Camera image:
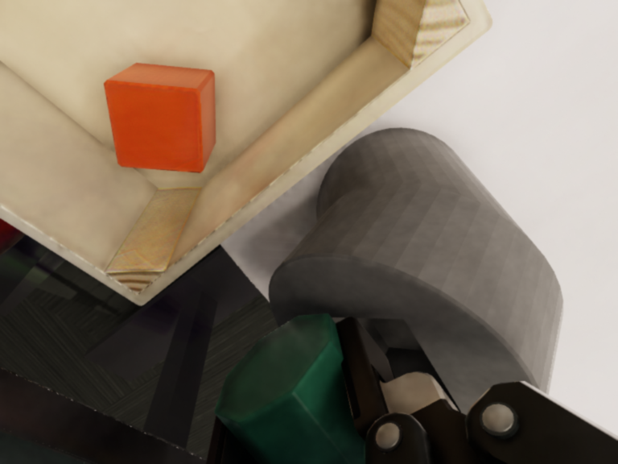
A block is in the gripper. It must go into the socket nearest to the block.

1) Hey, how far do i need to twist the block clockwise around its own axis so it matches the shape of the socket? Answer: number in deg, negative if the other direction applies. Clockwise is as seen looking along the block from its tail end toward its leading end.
7

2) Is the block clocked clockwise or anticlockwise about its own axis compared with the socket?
anticlockwise

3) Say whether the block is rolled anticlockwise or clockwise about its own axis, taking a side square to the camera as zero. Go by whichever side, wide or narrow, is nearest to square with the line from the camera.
clockwise

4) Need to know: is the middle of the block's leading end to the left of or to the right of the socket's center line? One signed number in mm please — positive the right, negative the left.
-9.1

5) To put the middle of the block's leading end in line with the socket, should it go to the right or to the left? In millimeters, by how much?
right, 9.1 mm

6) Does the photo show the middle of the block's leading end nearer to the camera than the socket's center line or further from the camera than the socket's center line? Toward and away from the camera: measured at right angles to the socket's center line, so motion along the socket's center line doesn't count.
nearer

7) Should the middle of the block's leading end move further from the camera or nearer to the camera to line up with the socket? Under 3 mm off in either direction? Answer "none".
further

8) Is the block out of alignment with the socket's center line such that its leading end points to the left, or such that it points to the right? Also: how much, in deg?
right, 5 degrees
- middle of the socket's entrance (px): [381, 361]
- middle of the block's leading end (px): [347, 361]
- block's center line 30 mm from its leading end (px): [287, 447]
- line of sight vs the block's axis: 65 degrees
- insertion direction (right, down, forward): [0.53, -0.61, 0.59]
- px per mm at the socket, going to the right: 3.2
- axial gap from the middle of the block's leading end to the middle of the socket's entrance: 9.0 mm
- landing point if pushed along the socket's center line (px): [360, 339]
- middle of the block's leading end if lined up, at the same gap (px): [369, 384]
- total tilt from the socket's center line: 5 degrees
